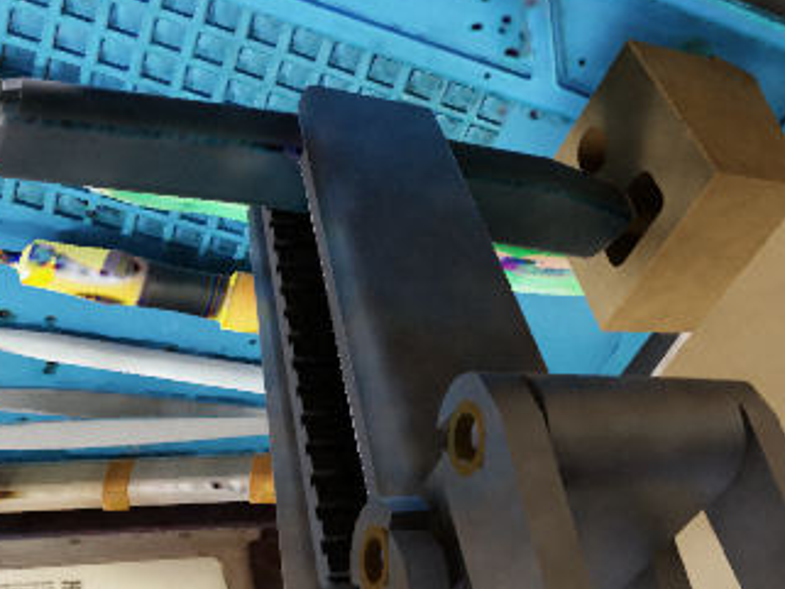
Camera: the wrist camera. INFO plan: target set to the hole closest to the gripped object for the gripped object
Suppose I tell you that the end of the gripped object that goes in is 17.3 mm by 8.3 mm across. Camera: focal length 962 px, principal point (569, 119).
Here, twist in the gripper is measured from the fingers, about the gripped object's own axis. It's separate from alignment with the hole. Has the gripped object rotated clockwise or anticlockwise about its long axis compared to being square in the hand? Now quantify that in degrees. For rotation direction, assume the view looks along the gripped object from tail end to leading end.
clockwise, 1°
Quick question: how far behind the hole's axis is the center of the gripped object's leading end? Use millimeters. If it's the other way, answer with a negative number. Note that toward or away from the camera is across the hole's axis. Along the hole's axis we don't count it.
1.9
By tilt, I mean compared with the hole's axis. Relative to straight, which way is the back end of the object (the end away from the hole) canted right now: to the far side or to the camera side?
Far side
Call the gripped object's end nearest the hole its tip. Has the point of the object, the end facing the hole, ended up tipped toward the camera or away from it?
Toward the camera
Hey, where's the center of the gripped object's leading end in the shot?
(620, 219)
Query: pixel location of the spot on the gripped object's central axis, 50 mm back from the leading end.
(369, 177)
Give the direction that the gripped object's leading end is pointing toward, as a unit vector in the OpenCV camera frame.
[0.83, 0.19, 0.53]
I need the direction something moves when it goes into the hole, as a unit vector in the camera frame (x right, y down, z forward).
[0.81, 0.14, 0.57]
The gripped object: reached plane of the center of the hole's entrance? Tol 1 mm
yes
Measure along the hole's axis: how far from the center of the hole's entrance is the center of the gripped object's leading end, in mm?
0.8 mm
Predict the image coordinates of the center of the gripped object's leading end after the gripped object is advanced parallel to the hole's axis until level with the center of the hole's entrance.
(623, 219)
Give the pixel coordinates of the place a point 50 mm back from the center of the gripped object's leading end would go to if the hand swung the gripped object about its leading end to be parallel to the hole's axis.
(371, 193)
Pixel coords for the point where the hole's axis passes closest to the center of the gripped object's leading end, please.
(626, 218)
